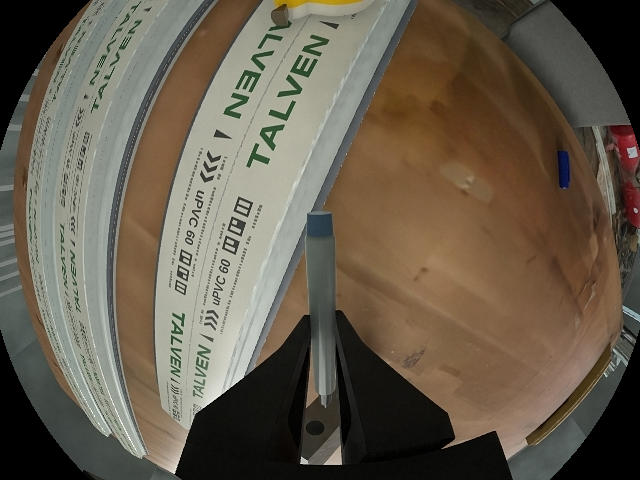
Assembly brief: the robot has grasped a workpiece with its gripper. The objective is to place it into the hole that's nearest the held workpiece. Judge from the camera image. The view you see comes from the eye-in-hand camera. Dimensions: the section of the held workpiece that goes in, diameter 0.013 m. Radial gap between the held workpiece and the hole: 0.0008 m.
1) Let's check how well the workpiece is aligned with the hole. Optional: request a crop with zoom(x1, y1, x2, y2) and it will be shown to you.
zoom(270, 360, 380, 470)
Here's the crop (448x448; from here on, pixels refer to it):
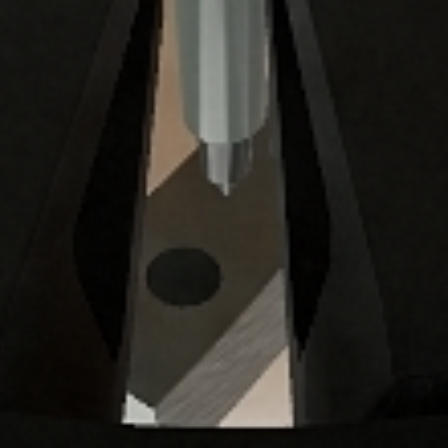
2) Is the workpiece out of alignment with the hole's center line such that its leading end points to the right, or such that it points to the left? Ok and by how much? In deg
1° right
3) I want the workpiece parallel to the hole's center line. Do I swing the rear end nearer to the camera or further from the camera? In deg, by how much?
0°
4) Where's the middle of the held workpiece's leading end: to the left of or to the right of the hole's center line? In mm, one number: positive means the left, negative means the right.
-8.1
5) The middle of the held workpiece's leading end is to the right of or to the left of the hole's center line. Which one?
right
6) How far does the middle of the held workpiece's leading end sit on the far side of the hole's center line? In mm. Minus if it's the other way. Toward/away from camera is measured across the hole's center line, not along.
1.9
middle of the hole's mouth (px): x=183, y=276
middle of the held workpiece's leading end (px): x=226, y=191
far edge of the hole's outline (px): x=183, y=246
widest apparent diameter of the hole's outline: 78 px
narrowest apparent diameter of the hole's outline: 60 px
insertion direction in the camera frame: [0.01, 0.97, 0.26]
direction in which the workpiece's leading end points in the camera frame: [0.03, 0.97, 0.26]
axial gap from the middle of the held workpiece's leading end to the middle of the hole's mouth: 30.3 mm
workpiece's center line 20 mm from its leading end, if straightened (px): x=226, y=126
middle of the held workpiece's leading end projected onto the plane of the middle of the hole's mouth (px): x=225, y=268
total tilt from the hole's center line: 1°
